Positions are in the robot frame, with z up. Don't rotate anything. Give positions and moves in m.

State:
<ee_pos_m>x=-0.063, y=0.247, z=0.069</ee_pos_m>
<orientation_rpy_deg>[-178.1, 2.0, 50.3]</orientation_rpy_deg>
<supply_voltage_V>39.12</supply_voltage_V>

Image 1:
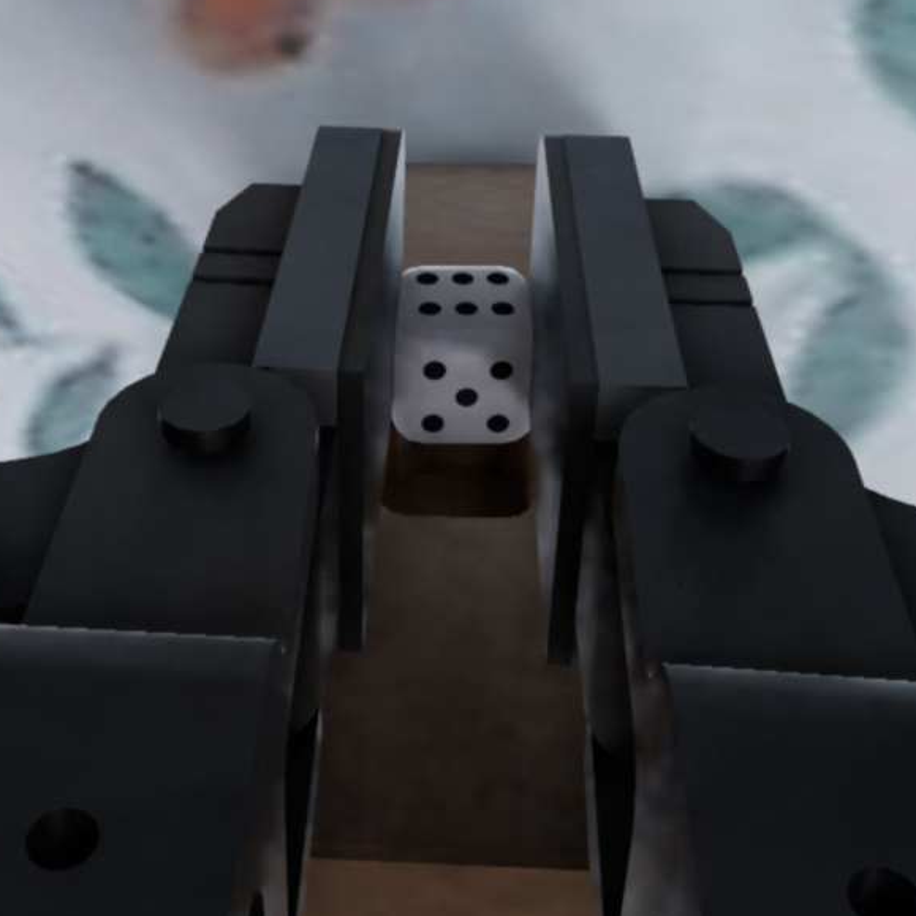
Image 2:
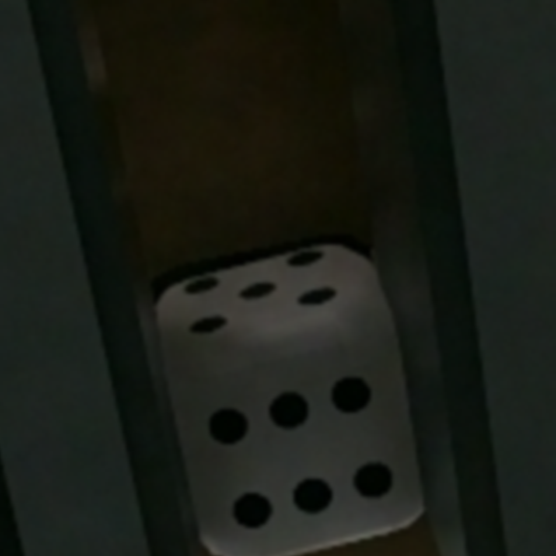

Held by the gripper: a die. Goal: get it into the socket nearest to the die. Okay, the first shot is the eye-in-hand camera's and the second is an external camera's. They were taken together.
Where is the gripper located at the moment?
x=-0.063, y=0.247, z=0.069
